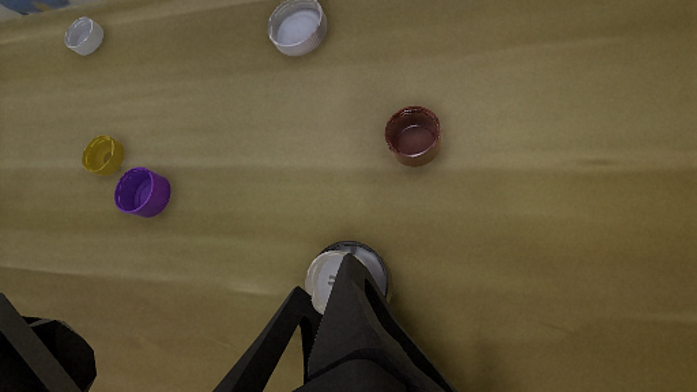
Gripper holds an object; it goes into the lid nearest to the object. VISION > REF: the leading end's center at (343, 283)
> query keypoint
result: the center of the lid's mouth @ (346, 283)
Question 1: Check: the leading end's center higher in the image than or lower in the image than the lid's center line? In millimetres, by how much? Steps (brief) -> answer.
Leading end at (343, 283), lid at (346, 283)
Gap along the axis ≈ 4.9 mm
Pushed straight in, it lands at (346, 283)
Its miss has a component of 0.6 px down in the image
Scale that way ≈ 2.04 px/mm
Offset = 0.6 / 2.04 = 0.3 mm
=> Lower, 0.3 mm

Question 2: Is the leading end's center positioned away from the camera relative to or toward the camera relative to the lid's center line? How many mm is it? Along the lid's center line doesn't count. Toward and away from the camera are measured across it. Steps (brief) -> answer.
Leading end at (343, 283), lid at (346, 283)
Gap along the axis ≈ 4.9 mm
Pushed straight in, it lands at (346, 283)
Its miss has a component of 0.1 px toward the camera
Scale that way ≈ 1.89 px/mm
Offset = 0.1 / 1.89 = 0.1 mm
=> Toward, 0.1 mm

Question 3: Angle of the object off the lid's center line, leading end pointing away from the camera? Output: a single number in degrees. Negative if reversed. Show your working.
If it were straight, the object would be seen about 18° from end-on
It's seen about 27° from end-on
Its rear end leans 27 - 18 = 9° away from the camera, so its leading end points toward the camera
=> -9

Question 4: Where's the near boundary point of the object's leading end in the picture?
(371, 288)

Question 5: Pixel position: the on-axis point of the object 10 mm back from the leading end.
(333, 283)

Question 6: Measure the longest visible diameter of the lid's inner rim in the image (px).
83 px

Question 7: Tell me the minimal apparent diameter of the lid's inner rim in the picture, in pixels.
77 px

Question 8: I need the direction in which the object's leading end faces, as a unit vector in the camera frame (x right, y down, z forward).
[0.45, 0.19, 0.87]

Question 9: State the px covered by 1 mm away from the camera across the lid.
1.9

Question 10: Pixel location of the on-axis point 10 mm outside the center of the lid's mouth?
(340, 281)

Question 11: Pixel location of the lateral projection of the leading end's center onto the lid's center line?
(343, 282)

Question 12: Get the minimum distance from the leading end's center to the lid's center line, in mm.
0.3 mm
